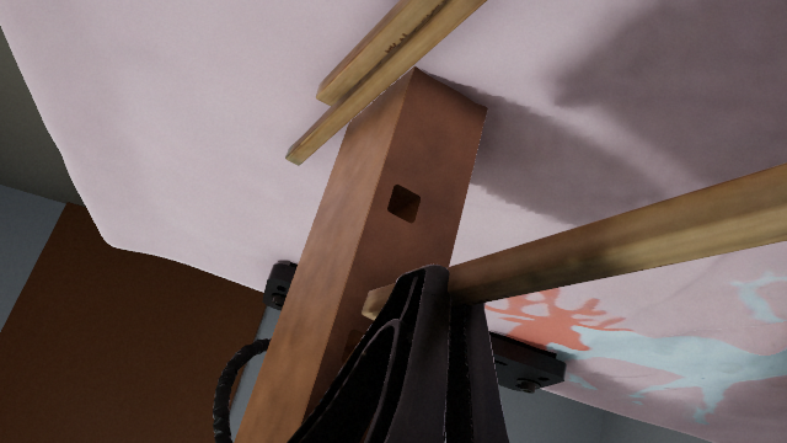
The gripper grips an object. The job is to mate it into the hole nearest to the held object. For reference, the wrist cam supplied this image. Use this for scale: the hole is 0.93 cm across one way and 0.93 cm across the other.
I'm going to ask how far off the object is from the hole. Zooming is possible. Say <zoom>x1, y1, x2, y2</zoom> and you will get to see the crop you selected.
<zoom>250, 230, 430, 410</zoom>
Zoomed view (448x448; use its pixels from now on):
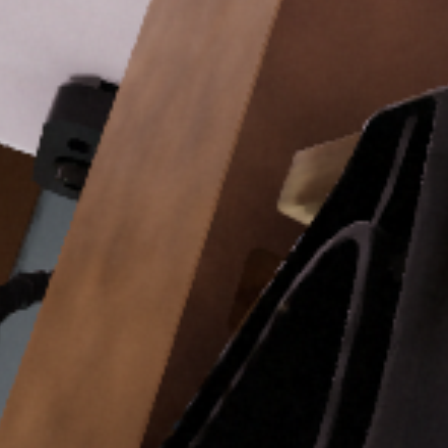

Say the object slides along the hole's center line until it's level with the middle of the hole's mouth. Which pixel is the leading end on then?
[271, 205]

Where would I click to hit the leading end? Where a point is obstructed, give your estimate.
[309, 193]

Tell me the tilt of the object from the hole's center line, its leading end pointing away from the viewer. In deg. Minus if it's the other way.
0.3

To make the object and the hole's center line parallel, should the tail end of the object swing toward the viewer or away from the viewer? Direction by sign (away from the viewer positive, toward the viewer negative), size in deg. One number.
0.3

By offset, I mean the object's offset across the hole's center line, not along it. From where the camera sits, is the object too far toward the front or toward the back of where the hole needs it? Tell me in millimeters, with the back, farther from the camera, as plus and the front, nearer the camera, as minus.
+1.9 mm

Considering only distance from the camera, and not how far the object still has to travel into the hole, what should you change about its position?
Move it closer to the camera

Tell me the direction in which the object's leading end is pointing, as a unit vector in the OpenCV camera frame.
[-0.50, 0.24, 0.83]

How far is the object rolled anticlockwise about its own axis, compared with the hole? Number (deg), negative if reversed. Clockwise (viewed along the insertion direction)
-2.5

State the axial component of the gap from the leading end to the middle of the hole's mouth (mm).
8.3

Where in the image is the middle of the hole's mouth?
[276, 302]

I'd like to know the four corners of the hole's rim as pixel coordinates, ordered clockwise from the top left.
[251, 243], [326, 275], [302, 362], [224, 331]
